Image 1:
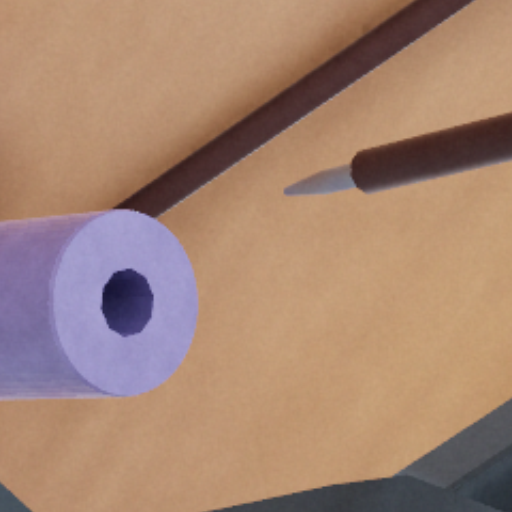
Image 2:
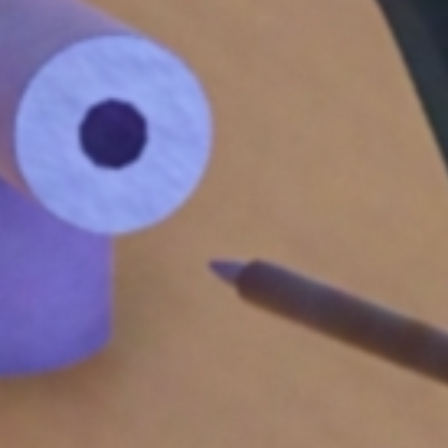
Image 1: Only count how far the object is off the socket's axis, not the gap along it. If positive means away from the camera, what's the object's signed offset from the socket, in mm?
+4.3 mm
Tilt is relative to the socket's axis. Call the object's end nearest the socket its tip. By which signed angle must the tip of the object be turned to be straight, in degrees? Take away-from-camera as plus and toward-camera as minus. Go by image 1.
-5°
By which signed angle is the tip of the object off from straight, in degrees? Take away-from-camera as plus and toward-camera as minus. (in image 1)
+5°
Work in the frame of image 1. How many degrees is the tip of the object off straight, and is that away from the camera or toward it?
5°, away from the camera
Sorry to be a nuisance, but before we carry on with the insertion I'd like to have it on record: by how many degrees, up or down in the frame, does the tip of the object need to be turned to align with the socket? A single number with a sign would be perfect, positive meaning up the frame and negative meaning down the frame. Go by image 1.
+5°
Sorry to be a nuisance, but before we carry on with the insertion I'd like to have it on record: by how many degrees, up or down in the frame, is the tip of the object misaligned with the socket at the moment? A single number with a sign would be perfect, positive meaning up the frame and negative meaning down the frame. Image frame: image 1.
-5°
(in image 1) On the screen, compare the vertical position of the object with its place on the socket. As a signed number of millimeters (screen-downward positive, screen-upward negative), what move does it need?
+8.7 mm
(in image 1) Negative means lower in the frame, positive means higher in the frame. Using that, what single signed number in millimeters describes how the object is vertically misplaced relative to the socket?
+8.7 mm
